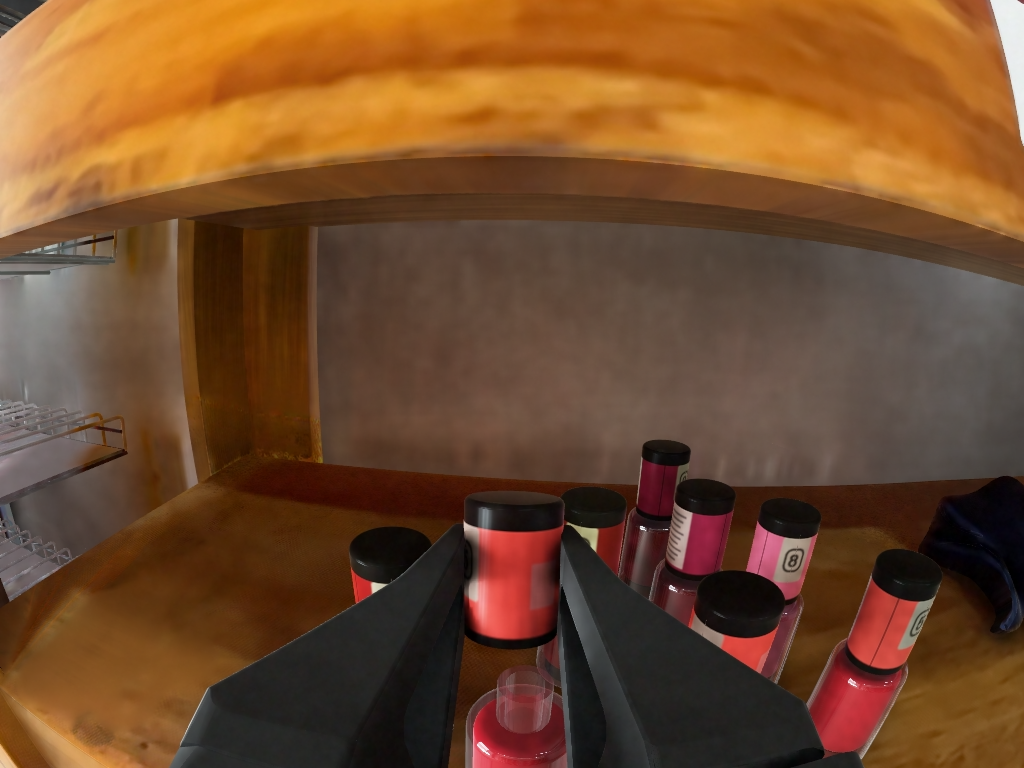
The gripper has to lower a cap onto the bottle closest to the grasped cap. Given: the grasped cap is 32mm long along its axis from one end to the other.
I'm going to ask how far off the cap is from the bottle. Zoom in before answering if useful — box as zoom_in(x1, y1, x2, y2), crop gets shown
zoom_in(330, 390, 700, 760)
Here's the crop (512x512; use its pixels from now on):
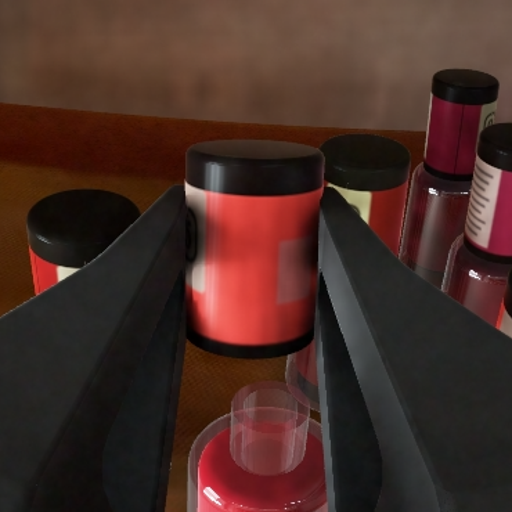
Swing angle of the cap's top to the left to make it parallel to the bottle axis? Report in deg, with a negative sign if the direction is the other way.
-0.7
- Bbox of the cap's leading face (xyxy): [184, 308, 313, 359]
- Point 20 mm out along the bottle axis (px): (276, 315)
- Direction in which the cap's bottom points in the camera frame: [-0.03, 1.00, -0.07]
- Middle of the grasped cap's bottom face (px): (249, 331)
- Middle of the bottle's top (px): (270, 406)
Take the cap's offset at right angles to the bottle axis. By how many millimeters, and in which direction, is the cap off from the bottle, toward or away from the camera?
7.8 mm away from the camera
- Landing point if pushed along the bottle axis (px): (247, 374)
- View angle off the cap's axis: 66.0°
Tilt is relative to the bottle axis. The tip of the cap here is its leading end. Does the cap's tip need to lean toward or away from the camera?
It needs to lean away from the camera.
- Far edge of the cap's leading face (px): (251, 308)
